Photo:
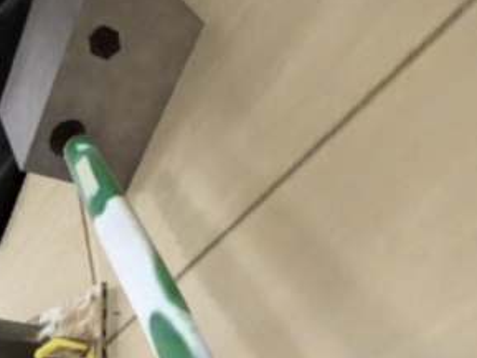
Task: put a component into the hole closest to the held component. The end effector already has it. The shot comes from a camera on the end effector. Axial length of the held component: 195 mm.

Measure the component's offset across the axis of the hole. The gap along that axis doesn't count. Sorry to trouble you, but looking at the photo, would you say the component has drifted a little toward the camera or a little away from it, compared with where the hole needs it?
away

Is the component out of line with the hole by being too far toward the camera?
No

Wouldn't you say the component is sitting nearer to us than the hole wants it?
No

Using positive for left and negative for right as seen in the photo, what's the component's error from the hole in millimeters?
-1.6 mm

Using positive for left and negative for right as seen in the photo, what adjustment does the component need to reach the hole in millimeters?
+1.6 mm

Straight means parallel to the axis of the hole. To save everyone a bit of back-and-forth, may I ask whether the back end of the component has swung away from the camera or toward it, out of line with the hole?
Toward

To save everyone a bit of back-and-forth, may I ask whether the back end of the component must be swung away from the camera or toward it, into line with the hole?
Away

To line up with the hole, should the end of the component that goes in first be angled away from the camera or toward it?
toward
